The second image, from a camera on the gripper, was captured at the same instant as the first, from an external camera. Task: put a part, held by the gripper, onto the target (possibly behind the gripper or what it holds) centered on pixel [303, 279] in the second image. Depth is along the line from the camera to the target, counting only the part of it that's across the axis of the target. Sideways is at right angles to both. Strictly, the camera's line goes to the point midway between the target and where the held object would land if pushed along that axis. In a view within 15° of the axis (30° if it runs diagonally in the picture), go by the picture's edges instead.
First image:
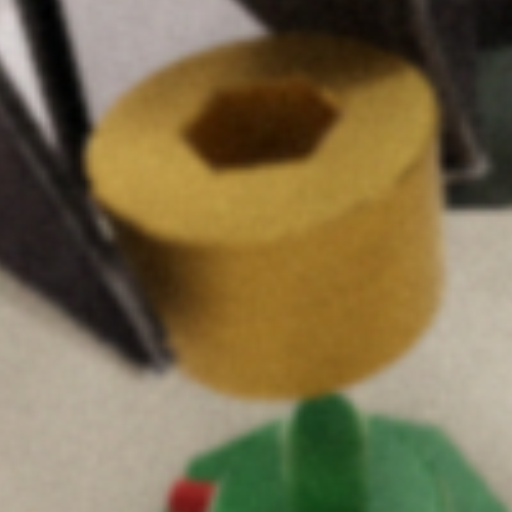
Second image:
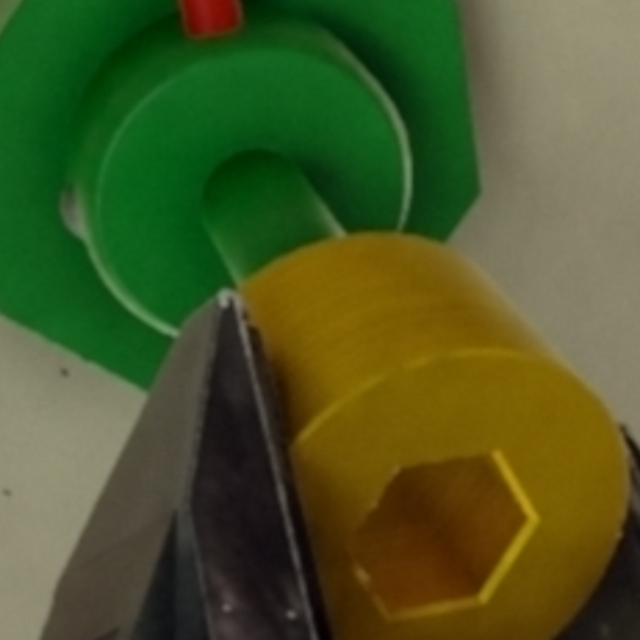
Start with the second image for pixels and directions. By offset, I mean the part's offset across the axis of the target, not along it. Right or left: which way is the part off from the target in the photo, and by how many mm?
Left, 1.8 mm
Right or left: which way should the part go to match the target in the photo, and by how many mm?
Right, 1.8 mm
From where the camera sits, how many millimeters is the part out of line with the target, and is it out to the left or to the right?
1.8 mm, to the left
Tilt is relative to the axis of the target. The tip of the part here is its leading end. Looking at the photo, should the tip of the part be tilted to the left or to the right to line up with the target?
To the right.
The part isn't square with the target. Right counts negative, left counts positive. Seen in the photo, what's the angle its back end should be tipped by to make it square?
3°
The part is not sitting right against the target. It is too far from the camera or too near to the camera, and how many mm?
Too far from the camera, by 1.5 mm.
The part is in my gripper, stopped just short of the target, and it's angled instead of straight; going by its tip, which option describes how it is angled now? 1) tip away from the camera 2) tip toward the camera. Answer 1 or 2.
2
